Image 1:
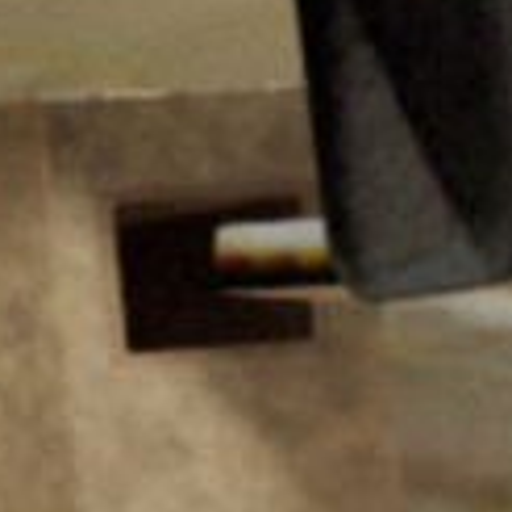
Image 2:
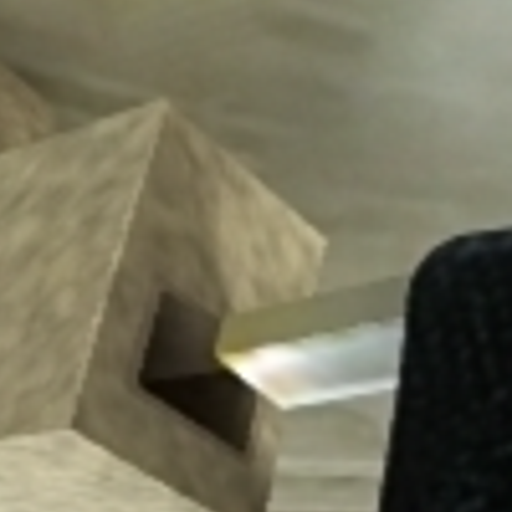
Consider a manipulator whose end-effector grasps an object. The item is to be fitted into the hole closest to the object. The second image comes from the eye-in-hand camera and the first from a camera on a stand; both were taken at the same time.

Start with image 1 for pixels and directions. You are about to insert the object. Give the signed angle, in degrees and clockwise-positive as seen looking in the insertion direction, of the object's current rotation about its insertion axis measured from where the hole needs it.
+6°
